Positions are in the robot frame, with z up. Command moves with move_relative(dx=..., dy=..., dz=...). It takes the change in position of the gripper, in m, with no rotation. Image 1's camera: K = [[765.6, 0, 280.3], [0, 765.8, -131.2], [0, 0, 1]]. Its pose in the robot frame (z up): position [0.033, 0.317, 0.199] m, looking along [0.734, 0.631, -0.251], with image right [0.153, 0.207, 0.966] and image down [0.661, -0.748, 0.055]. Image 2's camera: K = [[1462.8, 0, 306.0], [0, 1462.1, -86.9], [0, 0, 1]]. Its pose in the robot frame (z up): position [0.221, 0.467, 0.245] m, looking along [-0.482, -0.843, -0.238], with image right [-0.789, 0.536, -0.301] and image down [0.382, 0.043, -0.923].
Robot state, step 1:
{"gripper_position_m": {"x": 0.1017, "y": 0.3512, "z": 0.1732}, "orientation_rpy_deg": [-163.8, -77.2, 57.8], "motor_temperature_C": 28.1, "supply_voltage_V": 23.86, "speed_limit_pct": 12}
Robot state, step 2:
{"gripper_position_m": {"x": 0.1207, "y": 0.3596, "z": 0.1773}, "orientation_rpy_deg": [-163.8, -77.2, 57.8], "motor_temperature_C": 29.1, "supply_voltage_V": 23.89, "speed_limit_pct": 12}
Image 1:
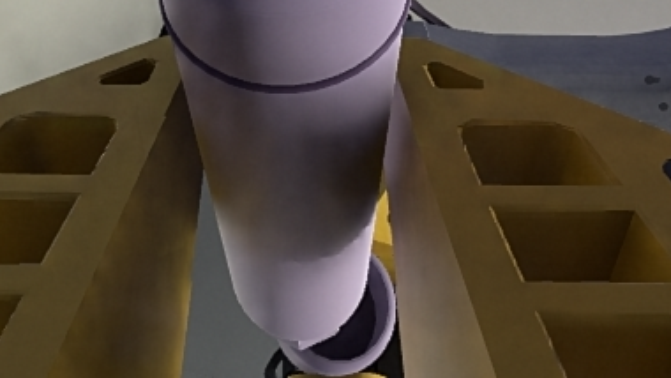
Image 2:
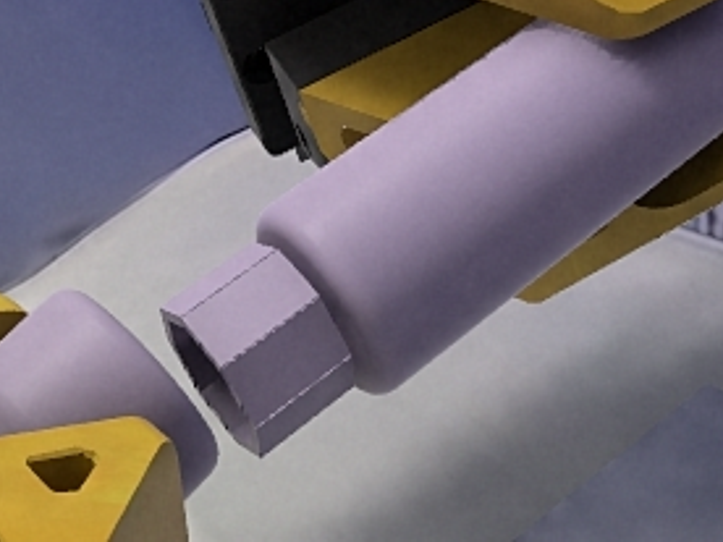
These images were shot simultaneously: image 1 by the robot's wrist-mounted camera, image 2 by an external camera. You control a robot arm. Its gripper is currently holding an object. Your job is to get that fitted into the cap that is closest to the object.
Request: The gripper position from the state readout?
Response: {"x": 0.1207, "y": 0.3596, "z": 0.1773}
